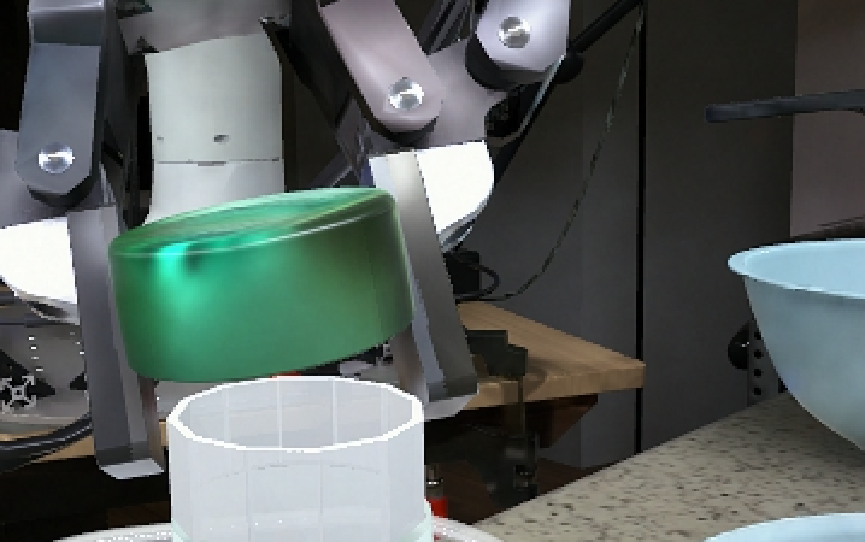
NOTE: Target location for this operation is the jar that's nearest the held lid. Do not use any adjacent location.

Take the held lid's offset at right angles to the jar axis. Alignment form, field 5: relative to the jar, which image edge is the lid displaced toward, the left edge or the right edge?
Left edge
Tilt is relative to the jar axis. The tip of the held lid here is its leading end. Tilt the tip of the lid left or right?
Left
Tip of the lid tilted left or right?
Right
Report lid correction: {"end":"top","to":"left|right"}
{"end":"top","to":"right"}
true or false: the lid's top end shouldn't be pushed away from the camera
false
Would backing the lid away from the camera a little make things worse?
Yes
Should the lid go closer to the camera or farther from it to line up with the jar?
Closer
